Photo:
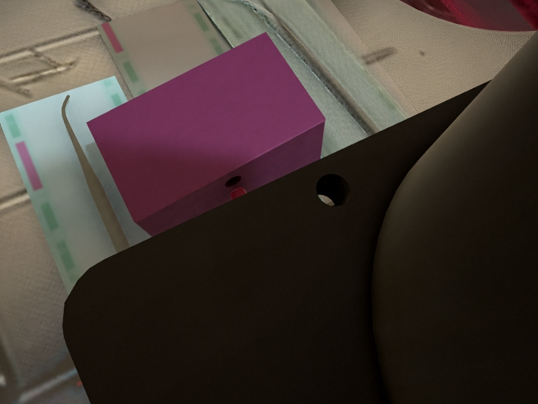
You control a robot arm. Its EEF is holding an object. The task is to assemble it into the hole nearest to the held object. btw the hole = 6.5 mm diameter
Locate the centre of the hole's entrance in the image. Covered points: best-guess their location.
[233, 181]
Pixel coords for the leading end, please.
[236, 191]
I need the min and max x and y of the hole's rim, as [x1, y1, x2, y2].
[224, 175, 241, 187]
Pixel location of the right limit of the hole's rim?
[241, 176]
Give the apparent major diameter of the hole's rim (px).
19 px
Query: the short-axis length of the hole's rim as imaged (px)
7 px
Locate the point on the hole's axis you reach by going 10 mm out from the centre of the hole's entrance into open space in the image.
[247, 205]
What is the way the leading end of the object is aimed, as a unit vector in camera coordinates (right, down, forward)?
[-0.50, -0.81, 0.29]
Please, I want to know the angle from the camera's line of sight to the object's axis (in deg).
70°
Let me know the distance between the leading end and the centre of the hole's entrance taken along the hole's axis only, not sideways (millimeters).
1.6 mm
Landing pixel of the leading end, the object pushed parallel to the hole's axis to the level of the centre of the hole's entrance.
[234, 187]
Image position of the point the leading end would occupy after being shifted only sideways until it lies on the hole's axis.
[235, 185]
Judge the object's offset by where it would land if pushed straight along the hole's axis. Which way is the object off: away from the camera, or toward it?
away
